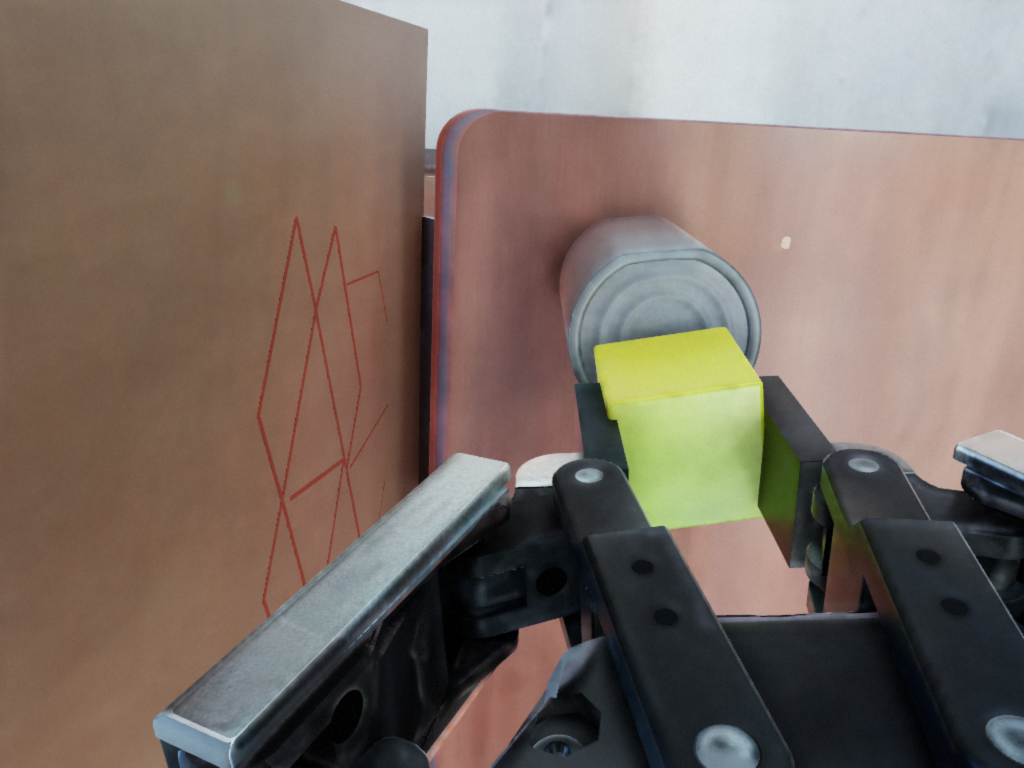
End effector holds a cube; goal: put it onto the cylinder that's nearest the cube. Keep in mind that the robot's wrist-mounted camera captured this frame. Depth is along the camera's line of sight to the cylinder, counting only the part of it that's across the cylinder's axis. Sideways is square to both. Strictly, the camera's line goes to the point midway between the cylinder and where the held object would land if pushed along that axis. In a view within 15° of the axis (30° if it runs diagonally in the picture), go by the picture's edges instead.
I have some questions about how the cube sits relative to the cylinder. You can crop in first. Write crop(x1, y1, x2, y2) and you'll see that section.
crop(480, 190, 950, 660)
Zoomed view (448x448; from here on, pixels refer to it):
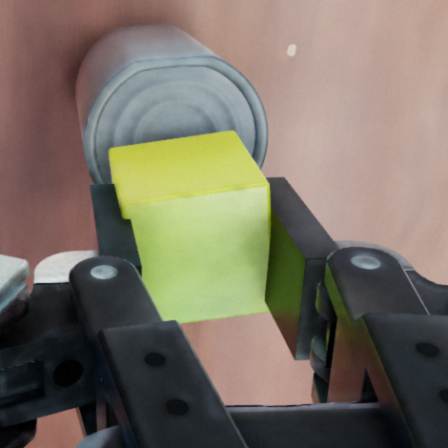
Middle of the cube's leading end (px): (176, 197)
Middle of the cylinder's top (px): (175, 141)
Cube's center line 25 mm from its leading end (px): (196, 250)
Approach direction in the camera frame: [0.02, -0.31, 0.95]
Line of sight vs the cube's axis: 28°
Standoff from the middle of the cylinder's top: 4.8 mm
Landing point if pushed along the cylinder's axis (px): (172, 190)
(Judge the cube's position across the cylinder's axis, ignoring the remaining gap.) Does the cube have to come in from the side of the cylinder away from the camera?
Yes
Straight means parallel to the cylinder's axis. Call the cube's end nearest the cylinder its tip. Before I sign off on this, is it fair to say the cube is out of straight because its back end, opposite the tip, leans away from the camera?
Yes
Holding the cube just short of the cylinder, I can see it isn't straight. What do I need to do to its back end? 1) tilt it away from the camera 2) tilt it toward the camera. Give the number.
2
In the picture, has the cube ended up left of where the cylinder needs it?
Yes
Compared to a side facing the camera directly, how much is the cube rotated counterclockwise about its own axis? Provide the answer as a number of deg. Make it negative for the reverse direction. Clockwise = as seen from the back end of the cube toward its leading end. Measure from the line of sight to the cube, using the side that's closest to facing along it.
-14
